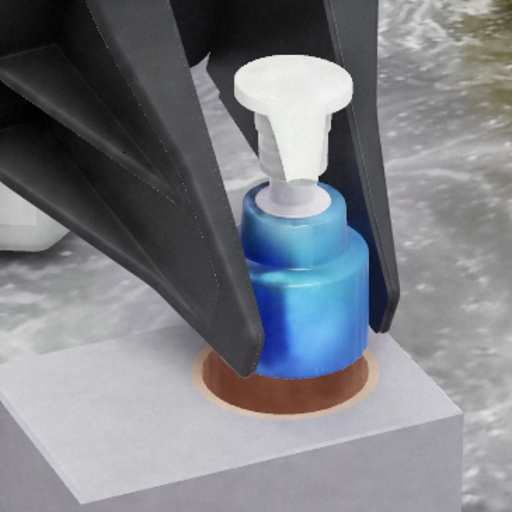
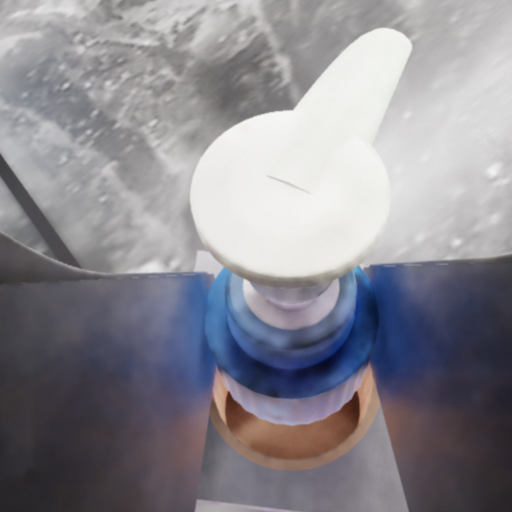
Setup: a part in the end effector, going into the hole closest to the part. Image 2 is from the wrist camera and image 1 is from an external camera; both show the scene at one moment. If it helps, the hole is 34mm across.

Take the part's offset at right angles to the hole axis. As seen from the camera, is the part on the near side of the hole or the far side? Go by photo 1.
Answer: near
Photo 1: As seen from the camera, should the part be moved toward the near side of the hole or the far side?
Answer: far
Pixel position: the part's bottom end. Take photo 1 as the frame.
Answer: (292, 342)
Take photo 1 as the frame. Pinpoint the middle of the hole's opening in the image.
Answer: (285, 371)
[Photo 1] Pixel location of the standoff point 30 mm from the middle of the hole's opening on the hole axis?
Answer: (285, 239)
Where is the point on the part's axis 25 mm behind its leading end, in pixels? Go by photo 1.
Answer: (293, 231)
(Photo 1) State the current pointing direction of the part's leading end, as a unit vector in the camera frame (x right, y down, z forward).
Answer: [-0.04, 0.86, 0.51]
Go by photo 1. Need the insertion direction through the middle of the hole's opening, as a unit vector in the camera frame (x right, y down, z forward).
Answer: [-0.03, 0.86, 0.51]
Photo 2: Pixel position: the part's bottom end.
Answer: (292, 350)
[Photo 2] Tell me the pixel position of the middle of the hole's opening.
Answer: (292, 376)
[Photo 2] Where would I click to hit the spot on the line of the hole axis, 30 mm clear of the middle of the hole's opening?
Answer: (292, 323)
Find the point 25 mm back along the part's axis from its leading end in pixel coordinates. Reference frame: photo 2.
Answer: (291, 300)
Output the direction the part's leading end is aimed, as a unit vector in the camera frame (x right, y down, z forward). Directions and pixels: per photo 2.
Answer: [0.03, 0.47, 0.88]
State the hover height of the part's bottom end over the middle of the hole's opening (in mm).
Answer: 8.1
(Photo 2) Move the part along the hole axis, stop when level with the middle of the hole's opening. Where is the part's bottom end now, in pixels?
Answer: (292, 363)
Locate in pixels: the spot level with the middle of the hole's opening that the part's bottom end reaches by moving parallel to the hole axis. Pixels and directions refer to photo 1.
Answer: (292, 377)
